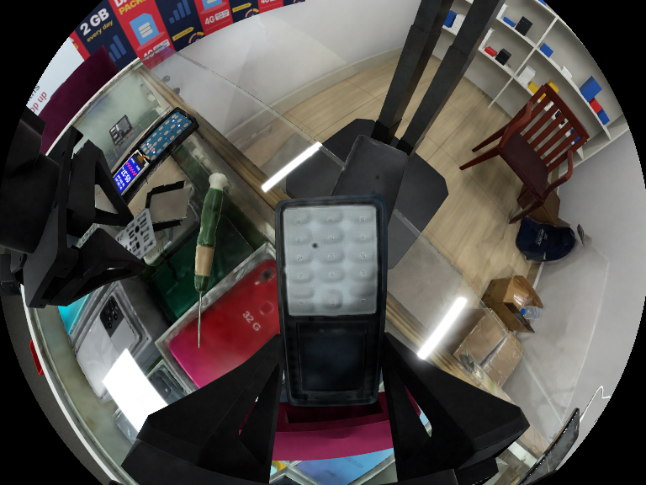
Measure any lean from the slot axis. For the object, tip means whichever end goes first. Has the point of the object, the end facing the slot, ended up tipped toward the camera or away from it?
Toward the camera
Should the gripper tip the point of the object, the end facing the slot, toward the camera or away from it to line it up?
Away from it
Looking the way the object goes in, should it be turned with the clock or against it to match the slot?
Against it
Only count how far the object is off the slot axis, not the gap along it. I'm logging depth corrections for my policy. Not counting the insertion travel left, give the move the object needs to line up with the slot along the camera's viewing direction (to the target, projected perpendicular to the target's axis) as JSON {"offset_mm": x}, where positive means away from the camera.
{"offset_mm": -4}
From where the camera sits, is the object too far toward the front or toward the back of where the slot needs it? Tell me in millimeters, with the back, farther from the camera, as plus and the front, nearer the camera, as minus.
+4 mm
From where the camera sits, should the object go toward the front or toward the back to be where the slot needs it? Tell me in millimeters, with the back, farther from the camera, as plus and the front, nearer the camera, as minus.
-4 mm
